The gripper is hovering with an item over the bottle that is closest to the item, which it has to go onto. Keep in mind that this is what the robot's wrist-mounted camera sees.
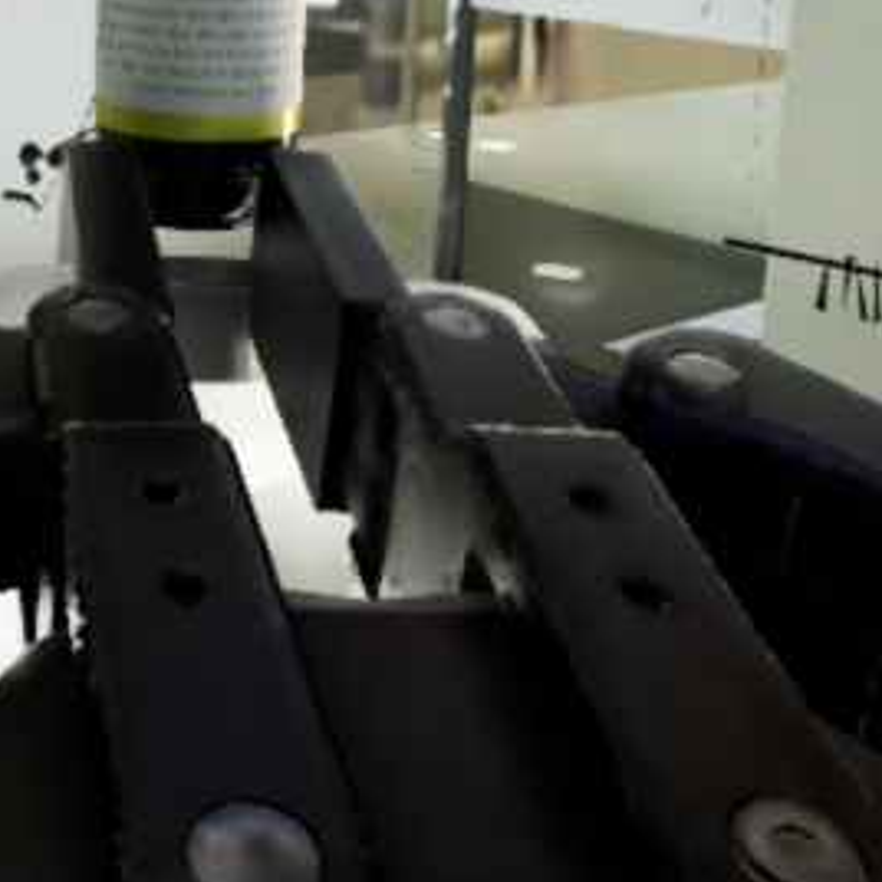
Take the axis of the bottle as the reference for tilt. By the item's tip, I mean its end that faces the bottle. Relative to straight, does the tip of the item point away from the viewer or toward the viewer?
away

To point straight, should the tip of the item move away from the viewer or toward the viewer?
toward

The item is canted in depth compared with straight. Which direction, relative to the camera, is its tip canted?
Away from the camera

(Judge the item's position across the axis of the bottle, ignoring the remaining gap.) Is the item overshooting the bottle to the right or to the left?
left

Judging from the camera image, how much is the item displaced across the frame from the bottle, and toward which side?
1.8 mm toward the left

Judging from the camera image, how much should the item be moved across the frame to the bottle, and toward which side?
1.8 mm toward the right
